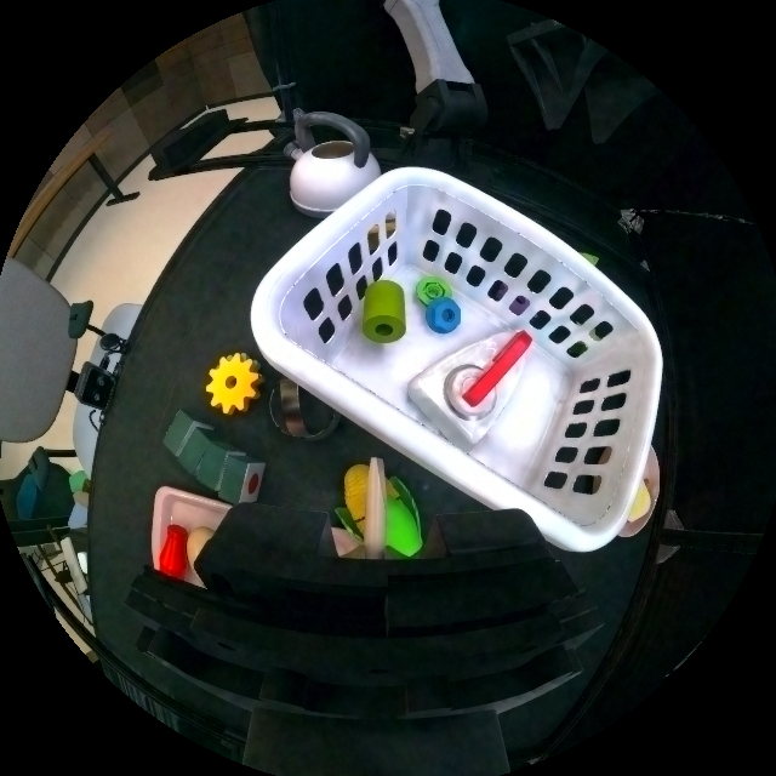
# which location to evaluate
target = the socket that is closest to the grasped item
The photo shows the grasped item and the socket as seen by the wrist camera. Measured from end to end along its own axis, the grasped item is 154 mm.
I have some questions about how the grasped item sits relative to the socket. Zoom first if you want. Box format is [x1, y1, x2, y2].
[220, 310, 550, 640]
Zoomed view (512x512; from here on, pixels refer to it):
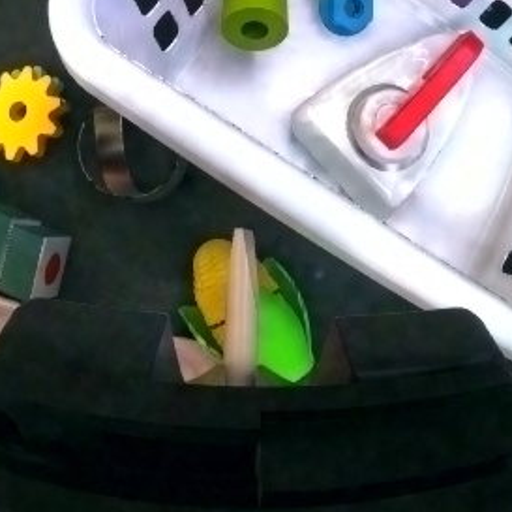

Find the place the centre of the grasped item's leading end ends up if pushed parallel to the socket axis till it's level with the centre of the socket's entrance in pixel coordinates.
[248, 26]

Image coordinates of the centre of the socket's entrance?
[254, 30]

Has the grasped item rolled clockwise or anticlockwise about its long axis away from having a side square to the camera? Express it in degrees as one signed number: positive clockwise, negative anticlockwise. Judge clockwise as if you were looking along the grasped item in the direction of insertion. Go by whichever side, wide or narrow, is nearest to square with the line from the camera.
-18

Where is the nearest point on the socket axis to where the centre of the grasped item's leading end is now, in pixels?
[252, 231]

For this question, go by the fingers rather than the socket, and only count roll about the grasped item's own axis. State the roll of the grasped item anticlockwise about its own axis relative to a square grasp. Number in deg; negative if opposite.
18

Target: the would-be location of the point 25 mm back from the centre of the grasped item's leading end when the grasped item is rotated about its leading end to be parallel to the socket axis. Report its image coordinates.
[243, 296]

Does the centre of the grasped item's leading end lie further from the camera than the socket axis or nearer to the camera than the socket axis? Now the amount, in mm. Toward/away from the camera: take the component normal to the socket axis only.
2 mm nearer

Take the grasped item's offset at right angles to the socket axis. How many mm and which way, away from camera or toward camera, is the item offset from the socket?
2 mm toward the camera.

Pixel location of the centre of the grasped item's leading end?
[244, 229]

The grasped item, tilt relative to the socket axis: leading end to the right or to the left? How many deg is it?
1° right

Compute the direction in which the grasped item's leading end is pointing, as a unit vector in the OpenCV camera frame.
[0.02, -0.95, 0.31]

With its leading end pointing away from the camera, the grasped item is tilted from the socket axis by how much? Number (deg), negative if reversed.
-11

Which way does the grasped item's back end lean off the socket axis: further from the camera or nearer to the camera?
Further
